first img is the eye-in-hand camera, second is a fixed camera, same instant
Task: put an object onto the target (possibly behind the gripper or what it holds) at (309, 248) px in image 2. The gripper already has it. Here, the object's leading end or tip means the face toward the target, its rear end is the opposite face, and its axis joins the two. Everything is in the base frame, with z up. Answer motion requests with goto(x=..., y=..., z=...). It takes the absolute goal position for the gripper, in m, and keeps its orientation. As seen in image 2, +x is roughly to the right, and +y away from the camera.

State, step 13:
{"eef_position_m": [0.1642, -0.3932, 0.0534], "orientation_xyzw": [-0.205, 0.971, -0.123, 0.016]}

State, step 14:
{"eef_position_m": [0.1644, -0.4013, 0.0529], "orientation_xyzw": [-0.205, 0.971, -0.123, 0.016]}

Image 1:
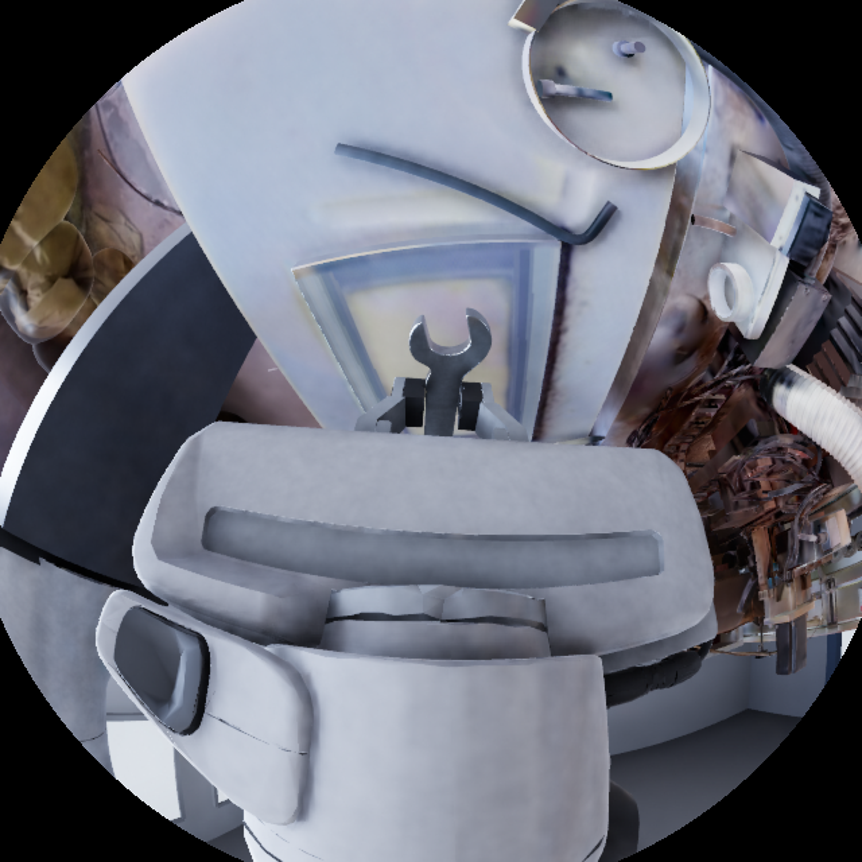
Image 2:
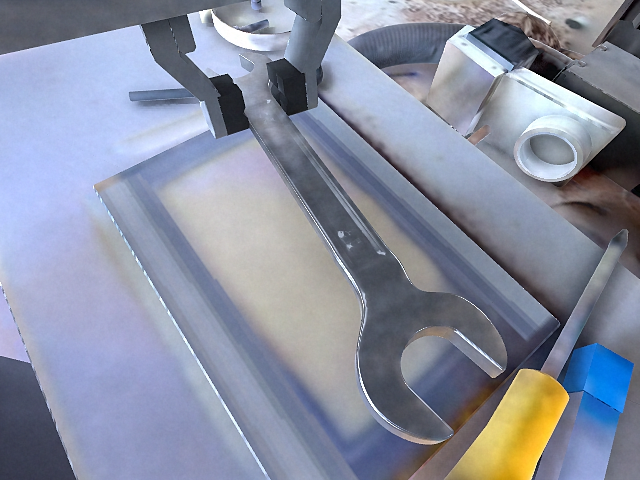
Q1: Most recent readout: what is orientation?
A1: [-0.205, 0.971, -0.123, 0.016]

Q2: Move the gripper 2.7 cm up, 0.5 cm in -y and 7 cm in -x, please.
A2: goto(x=0.0944, y=-0.4063, z=0.0799)

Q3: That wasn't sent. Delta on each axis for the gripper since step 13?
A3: [0.0002, -0.0081, -0.0005]

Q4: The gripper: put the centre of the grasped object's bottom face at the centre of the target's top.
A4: goto(x=0.1664, y=-0.4020, z=0.0017)
